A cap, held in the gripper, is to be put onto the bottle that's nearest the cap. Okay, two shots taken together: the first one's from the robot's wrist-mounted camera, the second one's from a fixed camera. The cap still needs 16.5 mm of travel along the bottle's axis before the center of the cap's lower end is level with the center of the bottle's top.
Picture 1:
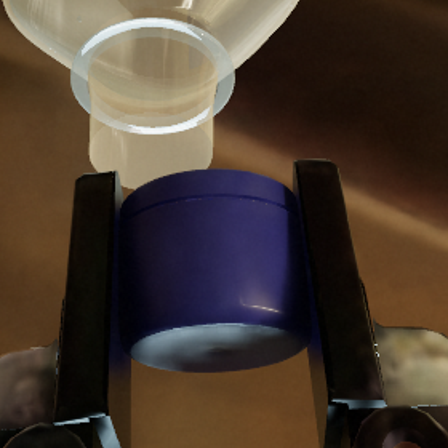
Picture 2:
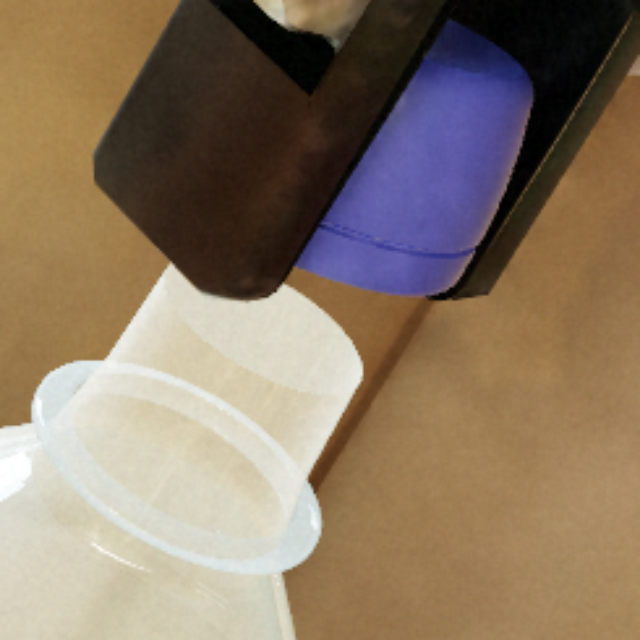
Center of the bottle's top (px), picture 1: (151, 153)
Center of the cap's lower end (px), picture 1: (208, 207)
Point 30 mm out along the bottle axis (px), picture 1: (148, 309)
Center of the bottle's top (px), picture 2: (264, 323)
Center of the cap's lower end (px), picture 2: (315, 229)
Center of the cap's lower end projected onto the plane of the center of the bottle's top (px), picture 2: (234, 363)
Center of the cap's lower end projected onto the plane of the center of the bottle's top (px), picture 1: (204, 128)
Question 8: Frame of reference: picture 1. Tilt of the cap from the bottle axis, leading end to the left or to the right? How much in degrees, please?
1° left
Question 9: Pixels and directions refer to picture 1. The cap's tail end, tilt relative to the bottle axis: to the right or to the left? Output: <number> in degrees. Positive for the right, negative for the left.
1
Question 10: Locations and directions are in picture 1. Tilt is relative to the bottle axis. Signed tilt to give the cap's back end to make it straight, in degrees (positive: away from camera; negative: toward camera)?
-10°
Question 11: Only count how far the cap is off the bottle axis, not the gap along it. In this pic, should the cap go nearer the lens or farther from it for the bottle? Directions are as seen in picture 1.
Farther
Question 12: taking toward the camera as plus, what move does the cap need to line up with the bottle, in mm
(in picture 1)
-6.9 mm
